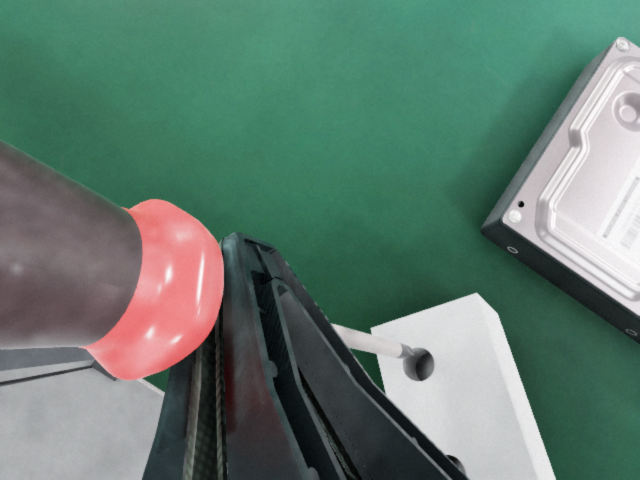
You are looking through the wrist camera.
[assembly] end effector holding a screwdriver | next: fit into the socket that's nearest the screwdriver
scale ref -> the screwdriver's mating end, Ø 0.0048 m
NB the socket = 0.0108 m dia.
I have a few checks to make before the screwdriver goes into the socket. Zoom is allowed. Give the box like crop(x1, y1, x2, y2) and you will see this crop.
crop(370, 320, 470, 420)
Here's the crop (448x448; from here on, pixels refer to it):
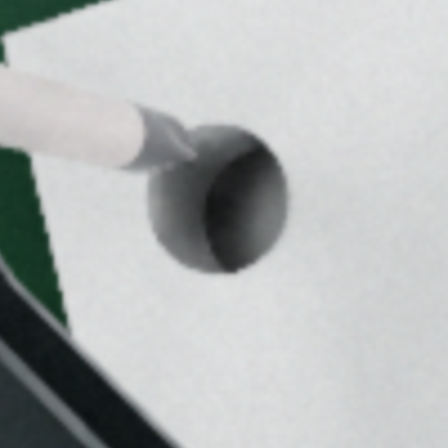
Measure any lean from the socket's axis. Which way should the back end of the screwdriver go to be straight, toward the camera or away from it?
Toward the camera, by 2°.
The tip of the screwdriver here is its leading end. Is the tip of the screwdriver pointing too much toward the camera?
Yes
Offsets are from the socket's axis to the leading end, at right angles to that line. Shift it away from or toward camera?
Toward
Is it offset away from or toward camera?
Away
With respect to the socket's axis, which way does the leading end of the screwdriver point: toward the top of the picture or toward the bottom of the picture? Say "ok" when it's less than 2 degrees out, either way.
up
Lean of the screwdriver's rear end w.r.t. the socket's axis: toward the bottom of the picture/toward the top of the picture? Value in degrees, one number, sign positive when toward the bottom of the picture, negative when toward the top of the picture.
3
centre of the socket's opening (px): x=216, y=198
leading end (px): x=187, y=152
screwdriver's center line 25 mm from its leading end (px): x=42, y=112
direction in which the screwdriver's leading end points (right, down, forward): [0.51, 0.28, 0.81]
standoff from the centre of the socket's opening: 1.8 mm
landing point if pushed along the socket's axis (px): x=195, y=155
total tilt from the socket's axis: 3 degrees
